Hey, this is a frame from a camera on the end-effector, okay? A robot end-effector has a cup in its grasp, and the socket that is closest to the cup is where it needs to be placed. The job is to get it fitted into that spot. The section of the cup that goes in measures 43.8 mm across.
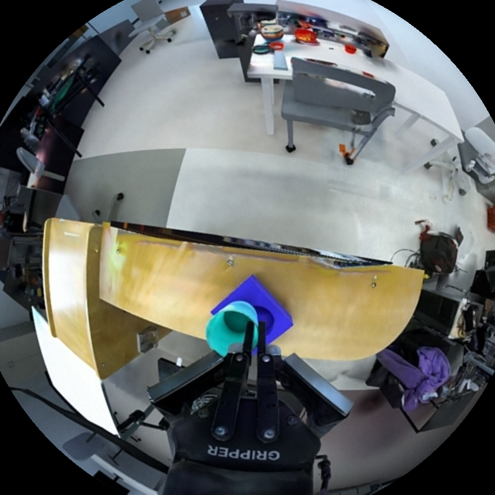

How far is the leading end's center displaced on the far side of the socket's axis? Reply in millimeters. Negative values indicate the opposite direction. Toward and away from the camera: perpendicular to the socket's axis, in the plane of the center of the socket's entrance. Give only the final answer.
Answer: -5.4
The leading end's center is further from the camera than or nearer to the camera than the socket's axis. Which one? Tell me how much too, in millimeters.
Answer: 5.4 mm nearer
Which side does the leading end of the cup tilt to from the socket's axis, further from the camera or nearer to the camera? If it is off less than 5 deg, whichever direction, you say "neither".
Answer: further
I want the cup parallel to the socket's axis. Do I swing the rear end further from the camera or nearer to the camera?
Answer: further
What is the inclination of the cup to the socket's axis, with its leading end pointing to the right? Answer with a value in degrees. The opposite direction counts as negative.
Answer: 0
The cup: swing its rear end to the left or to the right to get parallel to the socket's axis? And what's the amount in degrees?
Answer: 0 deg
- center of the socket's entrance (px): [256, 322]
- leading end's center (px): [240, 317]
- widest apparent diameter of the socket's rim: 36 px
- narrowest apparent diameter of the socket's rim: 32 px
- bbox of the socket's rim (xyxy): [238, 305, 274, 338]
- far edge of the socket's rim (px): [250, 337]
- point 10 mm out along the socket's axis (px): [255, 325]
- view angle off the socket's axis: 23 deg
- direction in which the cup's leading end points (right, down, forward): [0.10, 0.12, 0.99]
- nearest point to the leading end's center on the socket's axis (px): [255, 327]
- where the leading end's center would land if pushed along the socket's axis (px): [242, 313]
